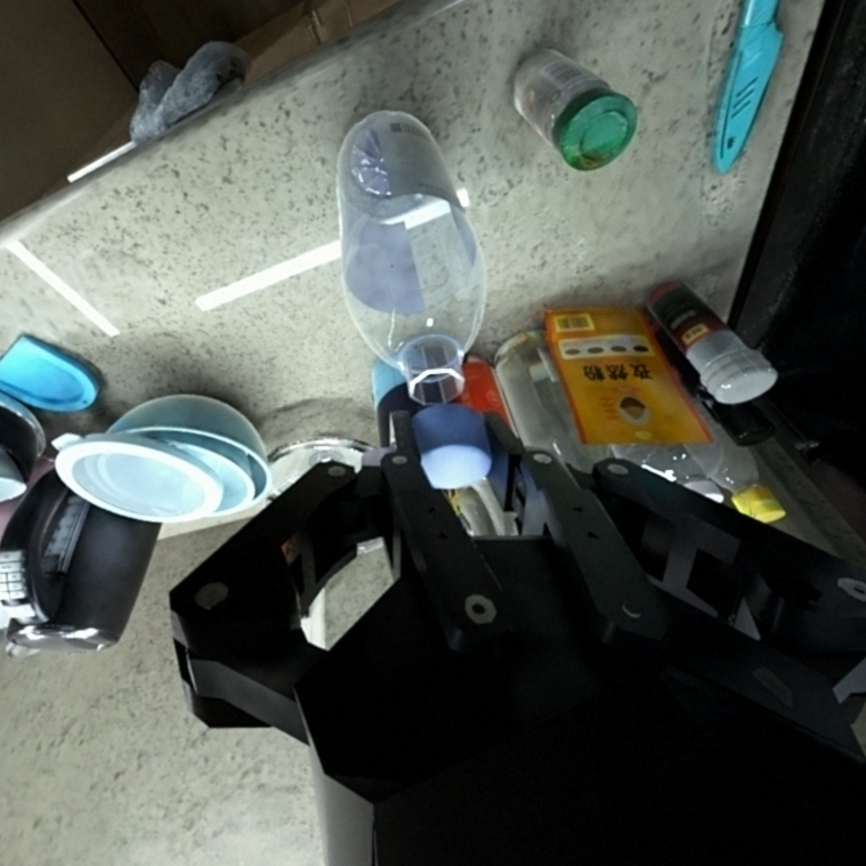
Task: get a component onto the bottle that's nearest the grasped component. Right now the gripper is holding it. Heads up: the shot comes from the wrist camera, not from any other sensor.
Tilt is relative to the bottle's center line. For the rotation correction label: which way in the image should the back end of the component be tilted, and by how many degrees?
Right, 2°
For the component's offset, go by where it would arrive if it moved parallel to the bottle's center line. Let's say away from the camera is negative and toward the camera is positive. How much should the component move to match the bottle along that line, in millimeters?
-1.7 mm
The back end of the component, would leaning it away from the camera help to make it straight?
Yes
